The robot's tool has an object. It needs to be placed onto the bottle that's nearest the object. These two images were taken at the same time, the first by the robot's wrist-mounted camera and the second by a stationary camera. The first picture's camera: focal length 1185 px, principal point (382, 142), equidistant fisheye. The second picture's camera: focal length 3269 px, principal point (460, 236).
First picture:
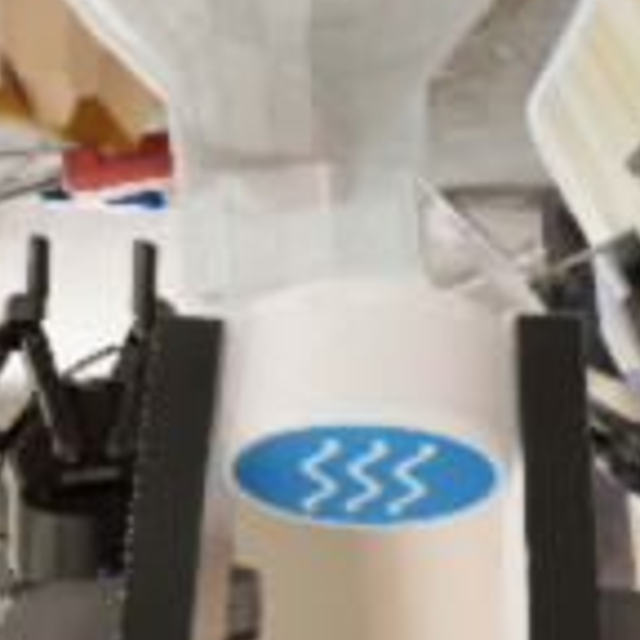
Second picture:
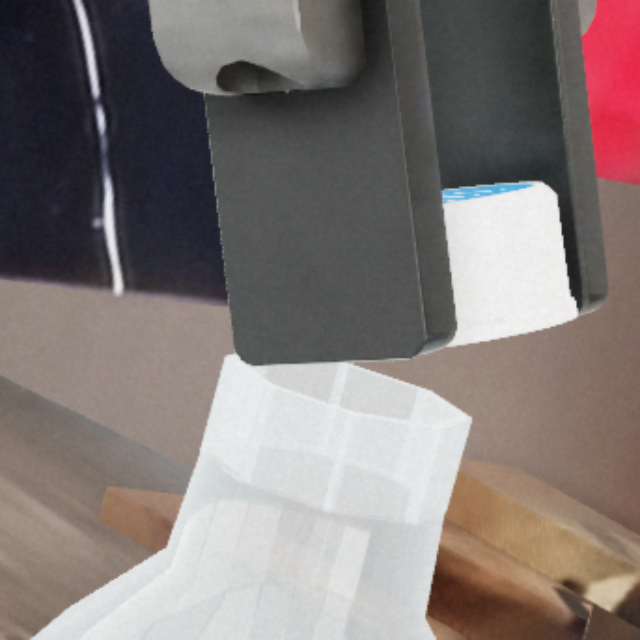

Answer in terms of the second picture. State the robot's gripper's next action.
Tilt the object's rear end 23 deg to the right and 4 deg nearer to the camera, pivoting on its leading end. Move the object 6.3 mm to the left and 3.1 mm nearer to the camera. Then slide it straight on.

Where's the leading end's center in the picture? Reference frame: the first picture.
(369, 357)

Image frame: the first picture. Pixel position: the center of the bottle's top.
(310, 291)

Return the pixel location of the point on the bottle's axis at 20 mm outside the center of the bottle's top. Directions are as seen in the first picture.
(326, 484)

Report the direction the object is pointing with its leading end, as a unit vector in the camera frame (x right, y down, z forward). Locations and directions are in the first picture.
[0.02, -0.78, 0.62]

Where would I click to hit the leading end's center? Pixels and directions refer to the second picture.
(426, 334)

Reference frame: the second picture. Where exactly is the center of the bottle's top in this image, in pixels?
(348, 387)

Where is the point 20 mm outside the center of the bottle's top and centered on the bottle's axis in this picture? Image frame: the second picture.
(399, 202)

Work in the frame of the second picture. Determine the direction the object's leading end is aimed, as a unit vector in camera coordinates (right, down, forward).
[0.13, 0.99, 0.06]

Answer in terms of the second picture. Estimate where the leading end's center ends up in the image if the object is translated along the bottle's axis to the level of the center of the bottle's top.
(409, 398)

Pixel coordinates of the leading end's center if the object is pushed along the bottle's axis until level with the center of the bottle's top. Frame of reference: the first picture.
(363, 293)

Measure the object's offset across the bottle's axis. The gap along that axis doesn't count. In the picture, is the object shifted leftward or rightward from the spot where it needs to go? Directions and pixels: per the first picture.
It's shifted rightward.
